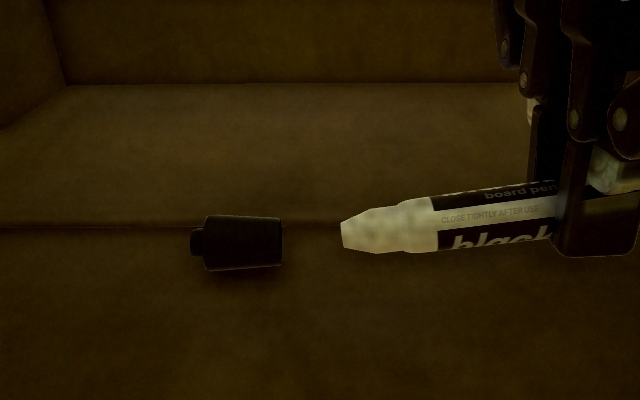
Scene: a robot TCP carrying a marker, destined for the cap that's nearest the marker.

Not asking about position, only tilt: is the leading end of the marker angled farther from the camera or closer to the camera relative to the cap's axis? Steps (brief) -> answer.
If it were straight, the marker would be seen about 94° from end-on
It's seen about 86° from end-on
Its back end leans 94 - 86 = 8° closer to the camera, so its leading end points farther from the camera
Answer: Farther
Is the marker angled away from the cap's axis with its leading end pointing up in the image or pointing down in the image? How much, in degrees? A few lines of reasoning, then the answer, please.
Leading end at (342,235)
50 mm back along its center line: (502,214)
If it were straight, that would be at (496,232)
The difference has a component of 17.3 px up in the image
At about 3.16 px/mm, that's 17.3 / 3.16 = 5.5 mm
Its back end leans asin(5.5 / 50) = 6° that way, so its leading end points down in the image
Answer: 6° down
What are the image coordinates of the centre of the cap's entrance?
(279,241)
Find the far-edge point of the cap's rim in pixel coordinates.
(281,241)
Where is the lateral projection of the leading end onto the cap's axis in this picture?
(342,240)
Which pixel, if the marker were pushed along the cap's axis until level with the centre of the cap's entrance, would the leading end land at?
(279,236)
